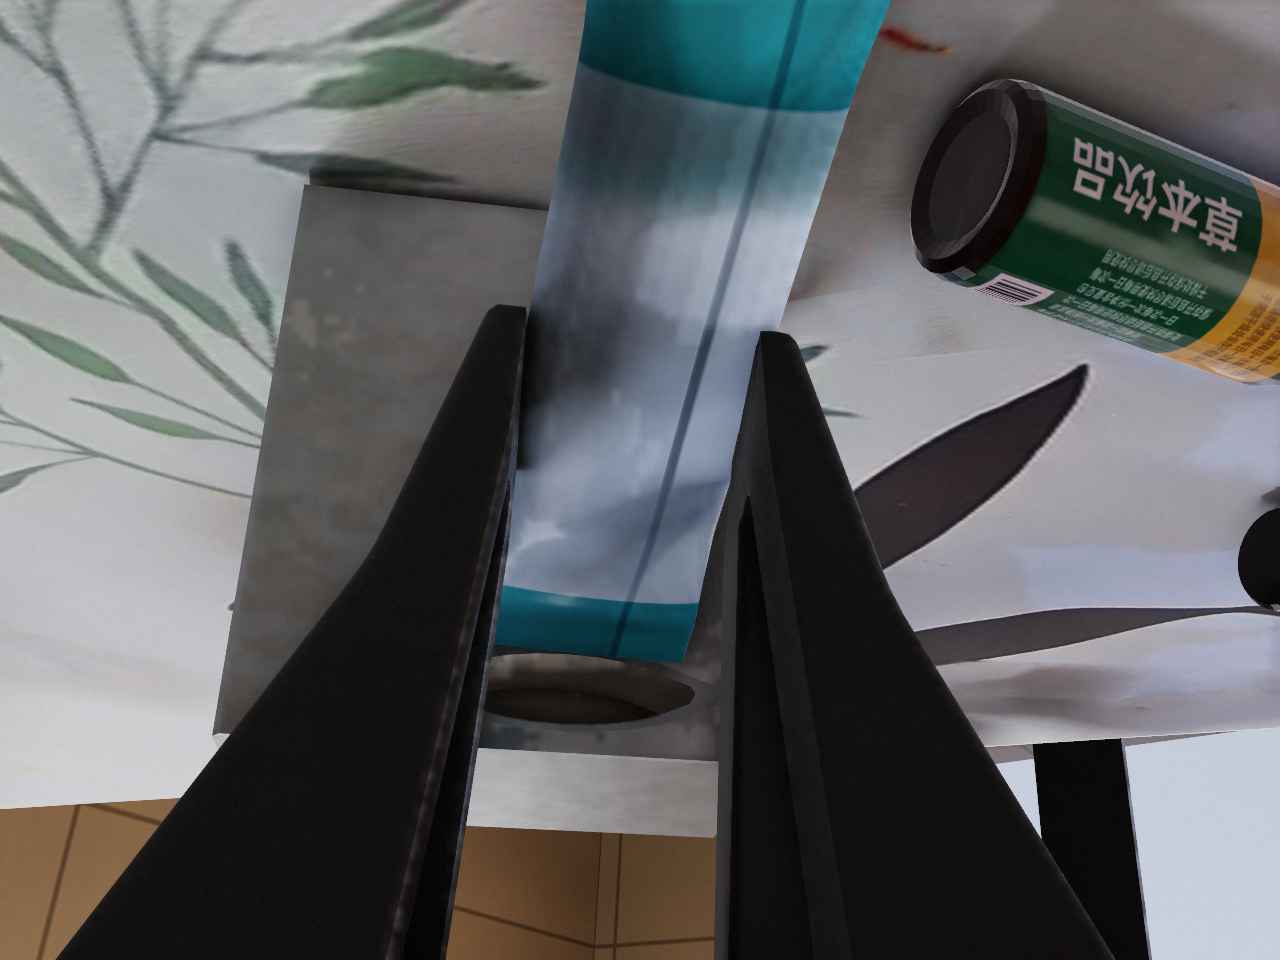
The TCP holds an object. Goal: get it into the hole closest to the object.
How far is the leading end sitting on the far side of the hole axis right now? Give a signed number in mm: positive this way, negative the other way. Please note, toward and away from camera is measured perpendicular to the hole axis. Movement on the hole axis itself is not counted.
4.1

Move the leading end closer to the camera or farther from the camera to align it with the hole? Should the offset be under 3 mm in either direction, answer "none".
closer

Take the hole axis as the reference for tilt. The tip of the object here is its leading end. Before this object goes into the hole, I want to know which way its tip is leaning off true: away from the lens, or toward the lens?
Toward the lens

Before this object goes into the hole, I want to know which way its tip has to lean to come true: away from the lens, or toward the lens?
Away from the lens
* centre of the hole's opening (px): (564,688)
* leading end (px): (573,650)
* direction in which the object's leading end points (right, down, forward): [-0.20, 0.74, 0.64]
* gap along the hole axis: 1.9 mm
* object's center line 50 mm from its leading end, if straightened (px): (641,436)
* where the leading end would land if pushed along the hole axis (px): (571,656)
